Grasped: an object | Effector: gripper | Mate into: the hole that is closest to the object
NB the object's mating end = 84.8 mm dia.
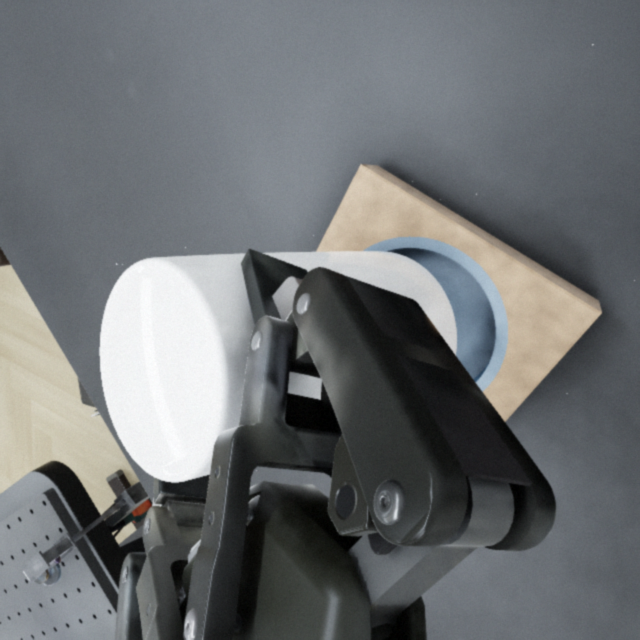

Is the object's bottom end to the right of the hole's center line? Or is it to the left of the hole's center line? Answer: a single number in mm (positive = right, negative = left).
-11

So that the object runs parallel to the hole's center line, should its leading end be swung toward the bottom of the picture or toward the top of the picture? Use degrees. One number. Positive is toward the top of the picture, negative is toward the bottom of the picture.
8.8

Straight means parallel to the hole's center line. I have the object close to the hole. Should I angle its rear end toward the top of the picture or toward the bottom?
Bottom

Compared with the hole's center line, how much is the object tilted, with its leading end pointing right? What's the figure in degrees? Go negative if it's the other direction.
13.8

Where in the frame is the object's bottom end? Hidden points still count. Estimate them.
[379, 335]

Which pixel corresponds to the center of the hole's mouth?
[410, 329]

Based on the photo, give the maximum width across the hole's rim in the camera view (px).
164

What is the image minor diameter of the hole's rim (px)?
151

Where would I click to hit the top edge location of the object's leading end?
[389, 252]

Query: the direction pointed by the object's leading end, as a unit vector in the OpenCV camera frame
[0.64, -0.06, 0.77]

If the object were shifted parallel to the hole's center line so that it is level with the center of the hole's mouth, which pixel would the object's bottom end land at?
[390, 326]

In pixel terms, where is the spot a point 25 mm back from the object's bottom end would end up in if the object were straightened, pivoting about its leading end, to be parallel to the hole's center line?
[361, 350]
